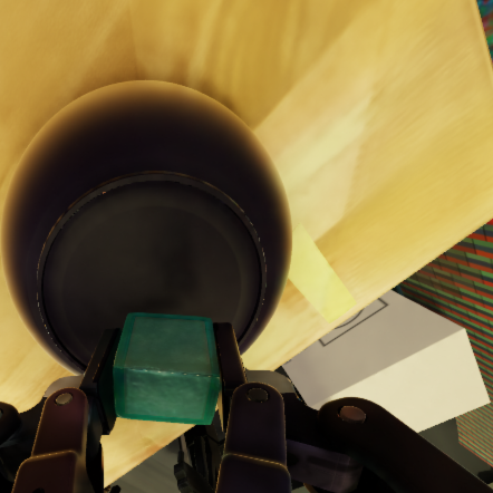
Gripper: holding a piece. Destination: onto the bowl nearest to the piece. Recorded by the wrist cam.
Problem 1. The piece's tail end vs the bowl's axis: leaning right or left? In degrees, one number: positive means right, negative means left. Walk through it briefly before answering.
Leading end at x=168, y=339
30 mm back along its center line: x=165, y=389
If it were straight, that would be at x=178, y=388
The difference has a component of 13.5 px left
At about 3.01 px/mm, that's 13.5 / 3.01 = 4.5 mm
Its tail end leans asin(4.5 / 30) = 9° that way, so its leading end points right
So: -9
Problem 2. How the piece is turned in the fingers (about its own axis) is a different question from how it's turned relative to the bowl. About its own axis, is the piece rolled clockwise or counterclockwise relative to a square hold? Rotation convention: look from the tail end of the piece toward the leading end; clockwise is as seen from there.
clockwise
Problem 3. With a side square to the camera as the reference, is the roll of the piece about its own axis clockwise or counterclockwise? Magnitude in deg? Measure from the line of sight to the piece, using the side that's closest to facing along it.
0°
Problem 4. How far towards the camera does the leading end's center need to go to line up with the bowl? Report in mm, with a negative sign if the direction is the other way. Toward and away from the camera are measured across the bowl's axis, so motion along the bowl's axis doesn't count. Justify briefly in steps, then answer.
Leading end at x=168, y=339, bowl at x=152, y=303
Gap along the axis ≈ 22.1 mm
Pushed straight on, it lands at x=162, y=314
Its miss has a component of 13.3 px farther from the camera
Scale that way ≈ 1.9 px/mm
Offset = 13.3 / 1.9 = 7.0 mm
So: +7.0
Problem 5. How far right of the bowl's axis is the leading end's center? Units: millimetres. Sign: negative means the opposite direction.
+3.5
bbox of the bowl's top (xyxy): [43, 180, 259, 384]
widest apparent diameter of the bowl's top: 219 px
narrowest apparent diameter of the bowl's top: 202 px
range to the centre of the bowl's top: 13.9 cm
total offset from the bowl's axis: 7.9 mm
